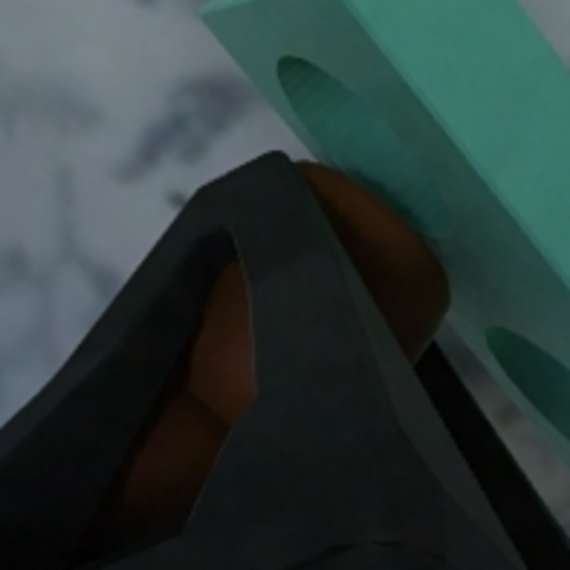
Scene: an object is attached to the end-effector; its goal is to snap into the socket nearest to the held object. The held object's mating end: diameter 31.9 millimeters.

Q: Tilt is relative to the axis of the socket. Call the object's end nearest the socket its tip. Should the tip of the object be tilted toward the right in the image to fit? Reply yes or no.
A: yes
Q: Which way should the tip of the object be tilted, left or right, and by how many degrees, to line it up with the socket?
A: Right, 5 degrees
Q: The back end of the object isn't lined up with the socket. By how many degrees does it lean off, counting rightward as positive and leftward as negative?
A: +5°
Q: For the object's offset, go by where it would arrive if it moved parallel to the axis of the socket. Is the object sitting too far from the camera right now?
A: Yes
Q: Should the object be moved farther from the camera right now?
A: No
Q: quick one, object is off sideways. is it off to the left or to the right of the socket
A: to the right
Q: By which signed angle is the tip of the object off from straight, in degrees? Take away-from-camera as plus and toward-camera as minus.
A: +3°
